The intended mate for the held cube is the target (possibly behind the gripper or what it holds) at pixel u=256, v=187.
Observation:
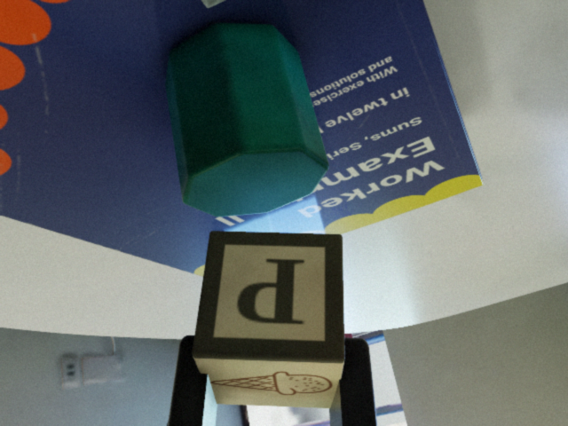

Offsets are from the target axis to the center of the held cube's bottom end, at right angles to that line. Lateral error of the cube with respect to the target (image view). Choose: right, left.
Right

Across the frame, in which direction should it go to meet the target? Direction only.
left

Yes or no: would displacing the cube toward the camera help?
No

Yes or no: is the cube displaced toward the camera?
Yes

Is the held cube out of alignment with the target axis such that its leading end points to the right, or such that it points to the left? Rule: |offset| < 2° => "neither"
Right

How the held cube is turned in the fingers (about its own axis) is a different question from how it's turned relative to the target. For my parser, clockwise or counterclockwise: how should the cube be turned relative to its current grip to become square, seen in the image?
clockwise

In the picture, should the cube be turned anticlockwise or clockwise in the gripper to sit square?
clockwise

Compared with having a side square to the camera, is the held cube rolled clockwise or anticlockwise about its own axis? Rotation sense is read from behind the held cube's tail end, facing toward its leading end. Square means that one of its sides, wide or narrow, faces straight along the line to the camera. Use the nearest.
Anticlockwise

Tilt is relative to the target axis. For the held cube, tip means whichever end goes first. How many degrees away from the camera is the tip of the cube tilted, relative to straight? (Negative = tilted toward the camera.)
13.7°

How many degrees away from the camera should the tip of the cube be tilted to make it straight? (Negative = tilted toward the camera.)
-13.7°

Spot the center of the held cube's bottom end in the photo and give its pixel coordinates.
(277,267)

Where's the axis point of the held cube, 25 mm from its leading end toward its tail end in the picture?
(271,368)

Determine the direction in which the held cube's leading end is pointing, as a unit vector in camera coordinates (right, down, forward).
[0.04, -0.81, 0.58]

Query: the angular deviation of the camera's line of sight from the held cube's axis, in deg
60.1°

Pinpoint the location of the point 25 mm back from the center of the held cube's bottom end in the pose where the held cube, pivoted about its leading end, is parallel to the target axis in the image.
(298,372)

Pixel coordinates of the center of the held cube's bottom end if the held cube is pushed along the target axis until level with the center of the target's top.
(258,172)
